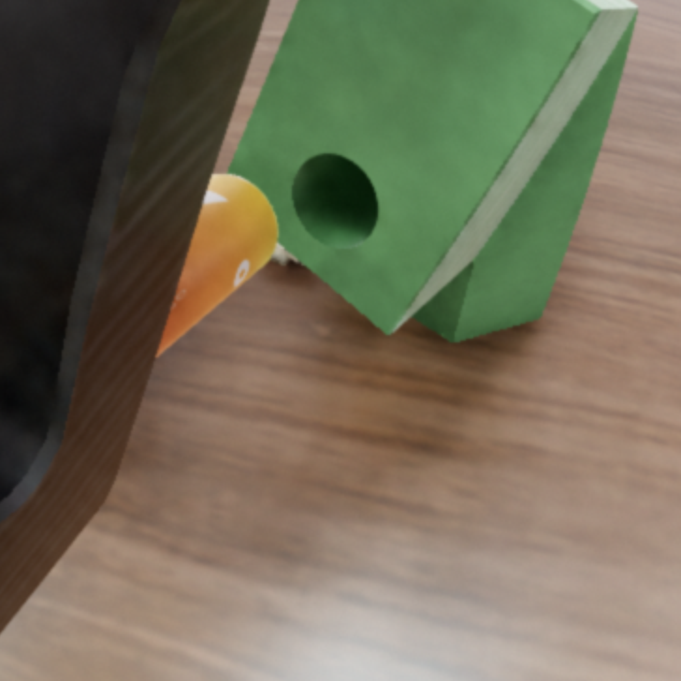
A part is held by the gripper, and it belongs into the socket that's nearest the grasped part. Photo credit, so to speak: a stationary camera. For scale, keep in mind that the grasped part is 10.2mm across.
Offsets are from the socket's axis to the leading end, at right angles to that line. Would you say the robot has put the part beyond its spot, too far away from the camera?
Yes

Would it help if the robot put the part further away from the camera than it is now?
No

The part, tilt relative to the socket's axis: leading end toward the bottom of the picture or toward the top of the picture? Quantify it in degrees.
6° up

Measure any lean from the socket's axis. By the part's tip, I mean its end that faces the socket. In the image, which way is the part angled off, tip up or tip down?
Tip up

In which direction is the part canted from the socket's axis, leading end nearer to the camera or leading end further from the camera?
further

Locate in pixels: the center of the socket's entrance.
(334, 201)

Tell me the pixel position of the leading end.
(233, 221)

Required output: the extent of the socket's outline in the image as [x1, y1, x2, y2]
[292, 153, 378, 248]

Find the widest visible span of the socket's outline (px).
100

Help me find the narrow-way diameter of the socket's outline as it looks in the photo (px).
81

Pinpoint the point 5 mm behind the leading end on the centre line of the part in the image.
(206, 240)

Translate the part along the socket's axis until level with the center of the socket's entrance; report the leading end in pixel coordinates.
(312, 184)

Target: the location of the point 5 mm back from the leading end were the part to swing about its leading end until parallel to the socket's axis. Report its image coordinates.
(201, 237)

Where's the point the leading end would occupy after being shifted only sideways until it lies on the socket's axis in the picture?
(257, 242)
